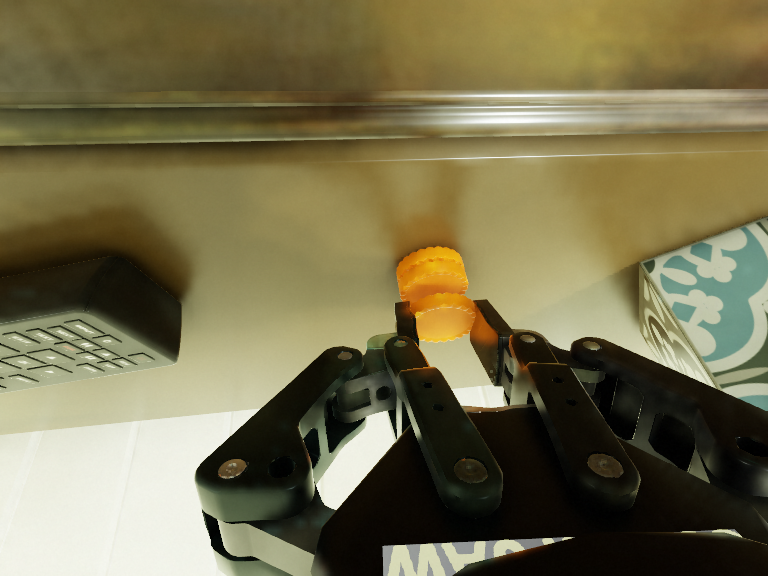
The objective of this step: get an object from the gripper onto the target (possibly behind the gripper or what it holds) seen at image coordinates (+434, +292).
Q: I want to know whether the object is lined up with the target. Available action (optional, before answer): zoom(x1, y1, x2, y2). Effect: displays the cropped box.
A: zoom(350, 210, 490, 350)
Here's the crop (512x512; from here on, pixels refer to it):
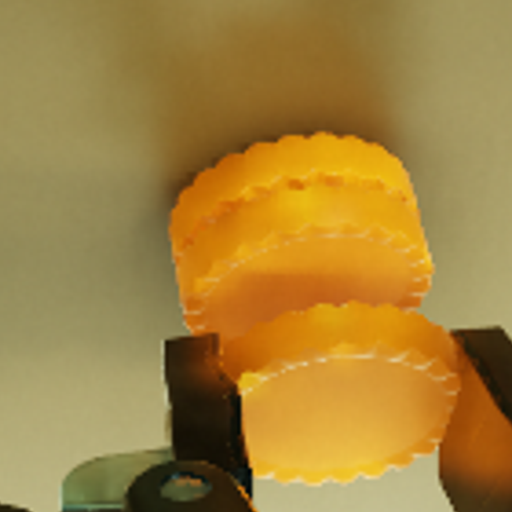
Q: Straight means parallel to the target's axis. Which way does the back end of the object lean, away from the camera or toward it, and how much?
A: Toward the camera, 5 degrees.
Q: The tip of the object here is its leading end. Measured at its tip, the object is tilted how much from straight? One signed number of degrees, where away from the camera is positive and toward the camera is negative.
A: +5°
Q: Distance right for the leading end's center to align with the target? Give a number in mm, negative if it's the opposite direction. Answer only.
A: -0.4
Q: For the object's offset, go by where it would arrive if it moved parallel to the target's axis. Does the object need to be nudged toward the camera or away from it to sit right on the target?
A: Toward it
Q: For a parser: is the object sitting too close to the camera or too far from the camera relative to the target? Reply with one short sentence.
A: It is too far from the camera.
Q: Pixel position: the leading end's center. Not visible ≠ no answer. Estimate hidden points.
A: (329, 376)
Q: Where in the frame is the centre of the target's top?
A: (308, 300)
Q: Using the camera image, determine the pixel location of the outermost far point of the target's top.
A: (322, 359)
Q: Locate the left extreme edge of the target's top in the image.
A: (185, 328)
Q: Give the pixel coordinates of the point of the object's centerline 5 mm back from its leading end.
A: (335, 410)
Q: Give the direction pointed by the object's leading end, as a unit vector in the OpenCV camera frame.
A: [-0.04, -0.79, 0.61]
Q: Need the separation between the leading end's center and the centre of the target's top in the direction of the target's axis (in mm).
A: 9.5 mm
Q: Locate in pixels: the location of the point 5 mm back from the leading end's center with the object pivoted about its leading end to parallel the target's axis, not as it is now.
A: (338, 411)
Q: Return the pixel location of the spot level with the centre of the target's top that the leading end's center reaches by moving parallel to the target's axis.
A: (315, 312)
